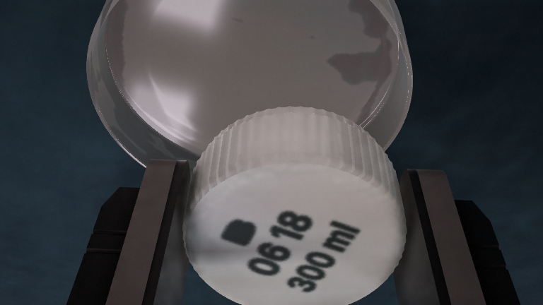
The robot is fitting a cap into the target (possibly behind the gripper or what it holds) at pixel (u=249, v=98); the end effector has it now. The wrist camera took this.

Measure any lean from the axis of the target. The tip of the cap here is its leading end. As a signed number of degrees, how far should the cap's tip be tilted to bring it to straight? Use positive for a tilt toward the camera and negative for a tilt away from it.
+7°
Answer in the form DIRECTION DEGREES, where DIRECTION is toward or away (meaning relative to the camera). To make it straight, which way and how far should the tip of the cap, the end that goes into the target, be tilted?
toward 7
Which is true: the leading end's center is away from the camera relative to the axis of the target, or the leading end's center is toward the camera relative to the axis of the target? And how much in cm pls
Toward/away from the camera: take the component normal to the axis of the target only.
away, 1.8 cm
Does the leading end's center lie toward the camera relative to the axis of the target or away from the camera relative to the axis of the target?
away
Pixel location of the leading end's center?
(293, 185)
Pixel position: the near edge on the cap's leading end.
(300, 104)
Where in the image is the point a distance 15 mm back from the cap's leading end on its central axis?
(293, 239)
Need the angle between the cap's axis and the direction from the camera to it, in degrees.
41°
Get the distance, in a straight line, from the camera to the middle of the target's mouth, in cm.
11.0 cm
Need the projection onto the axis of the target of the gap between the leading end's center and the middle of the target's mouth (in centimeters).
0.5 cm
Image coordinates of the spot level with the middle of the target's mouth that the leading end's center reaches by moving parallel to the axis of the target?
(293, 167)
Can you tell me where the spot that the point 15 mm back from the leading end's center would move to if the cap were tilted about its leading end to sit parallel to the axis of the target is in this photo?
(292, 246)
